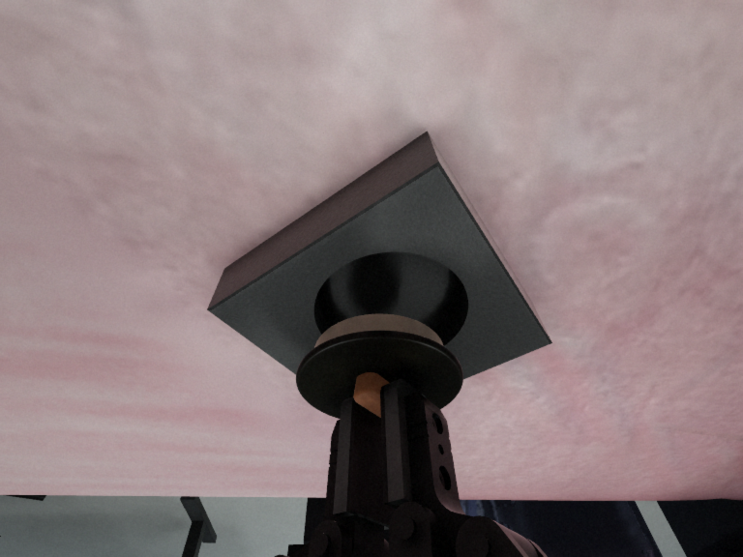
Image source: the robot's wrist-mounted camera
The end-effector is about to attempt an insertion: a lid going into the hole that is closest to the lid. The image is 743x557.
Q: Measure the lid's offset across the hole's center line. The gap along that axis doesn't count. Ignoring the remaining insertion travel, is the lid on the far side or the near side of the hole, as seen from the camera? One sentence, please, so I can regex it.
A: It is on the far side.
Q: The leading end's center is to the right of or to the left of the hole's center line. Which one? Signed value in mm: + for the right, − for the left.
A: -6
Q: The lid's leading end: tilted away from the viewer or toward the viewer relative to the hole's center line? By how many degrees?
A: toward, 5°
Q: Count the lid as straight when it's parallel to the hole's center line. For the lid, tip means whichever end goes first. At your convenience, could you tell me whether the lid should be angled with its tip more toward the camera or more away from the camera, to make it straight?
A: Away
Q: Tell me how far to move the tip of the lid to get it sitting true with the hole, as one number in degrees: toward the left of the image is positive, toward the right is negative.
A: 2°
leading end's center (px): (378, 354)
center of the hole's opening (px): (391, 314)
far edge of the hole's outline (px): (393, 363)
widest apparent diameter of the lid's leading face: 130 px
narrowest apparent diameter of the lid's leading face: 76 px
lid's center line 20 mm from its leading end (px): (379, 403)
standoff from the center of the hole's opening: 15 mm
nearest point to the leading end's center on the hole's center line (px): (393, 342)
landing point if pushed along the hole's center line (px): (377, 326)
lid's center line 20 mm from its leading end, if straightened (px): (381, 400)
